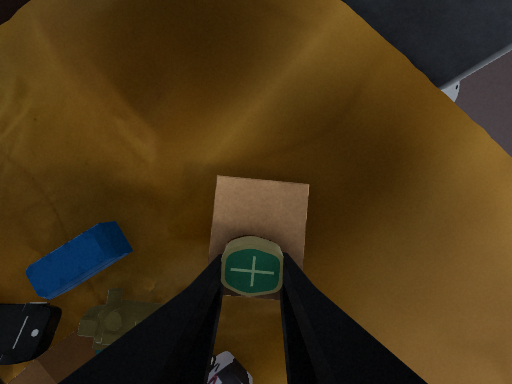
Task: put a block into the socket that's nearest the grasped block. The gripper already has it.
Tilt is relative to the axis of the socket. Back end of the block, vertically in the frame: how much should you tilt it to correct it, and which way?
5°, up
